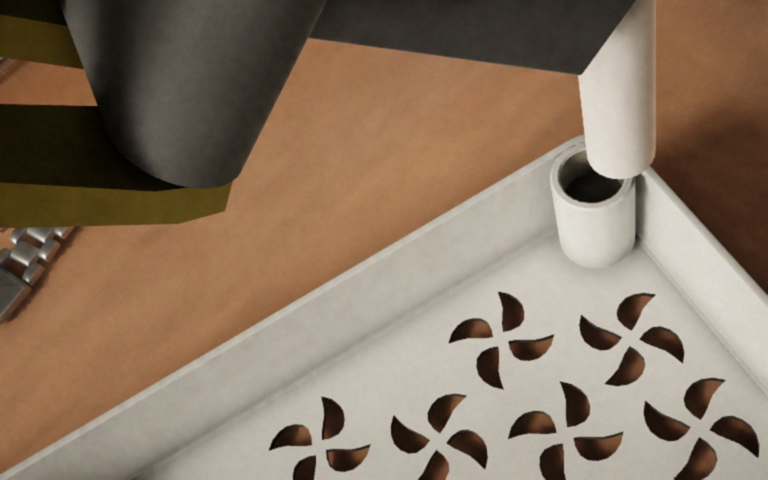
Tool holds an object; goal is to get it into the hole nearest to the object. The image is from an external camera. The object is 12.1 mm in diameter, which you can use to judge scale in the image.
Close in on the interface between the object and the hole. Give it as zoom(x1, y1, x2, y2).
zoom(470, 30, 720, 280)
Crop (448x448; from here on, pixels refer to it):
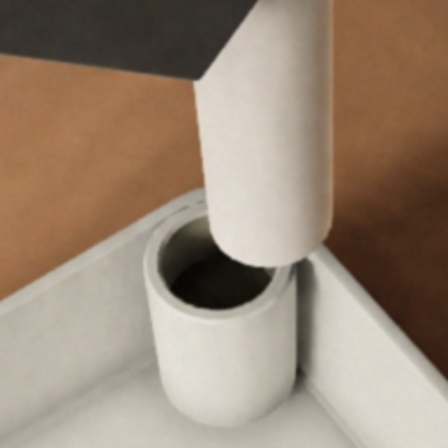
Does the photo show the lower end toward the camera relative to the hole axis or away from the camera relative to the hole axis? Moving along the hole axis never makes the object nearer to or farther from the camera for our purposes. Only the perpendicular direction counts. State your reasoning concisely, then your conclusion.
Lower end at (270, 219), hole at (218, 259)
Gap along the axis ≈ 8.8 mm
Pushed straight in, it lands at (271, 265)
Its miss has a component of 10.6 px toward the camera
Scale that way ≈ 7.8 px/mm
Offset = 10.6 / 7.8 = 1.4 mm
So: Toward
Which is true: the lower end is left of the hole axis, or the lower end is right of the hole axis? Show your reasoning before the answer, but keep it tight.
Lower end at (270, 219), hole at (218, 259)
Gap along the axis ≈ 8.8 mm
Pushed straight in, it lands at (271, 265)
Its miss has a component of 52.5 px right
Scale that way ≈ 9.57 px/mm
Offset = 52.5 / 9.57 = 5.5 mm
So: Right
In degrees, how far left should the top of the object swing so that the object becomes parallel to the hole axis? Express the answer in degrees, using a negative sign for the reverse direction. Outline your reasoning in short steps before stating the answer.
Lower end at (270, 219)
20 mm back along its center line: (263, 94)
If it were straight, that would be at (266, 96)
The difference has a component of 3.0 px left
At about 11.27 px/mm, that's 3.0 / 11.27 = 0.3 mm
Its top leans asin(0.3 / 20) = 1° that way, so its lower end points right
So: -1
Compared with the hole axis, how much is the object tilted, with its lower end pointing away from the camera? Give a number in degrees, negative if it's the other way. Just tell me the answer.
-1
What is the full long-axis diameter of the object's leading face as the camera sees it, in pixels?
123
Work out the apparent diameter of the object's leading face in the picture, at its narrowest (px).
97
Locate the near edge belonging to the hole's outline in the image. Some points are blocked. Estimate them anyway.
(221, 308)
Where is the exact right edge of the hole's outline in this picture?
(278, 254)
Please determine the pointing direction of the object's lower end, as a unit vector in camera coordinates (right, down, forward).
[0.25, 0.49, 0.83]
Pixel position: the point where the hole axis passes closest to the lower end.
(214, 212)
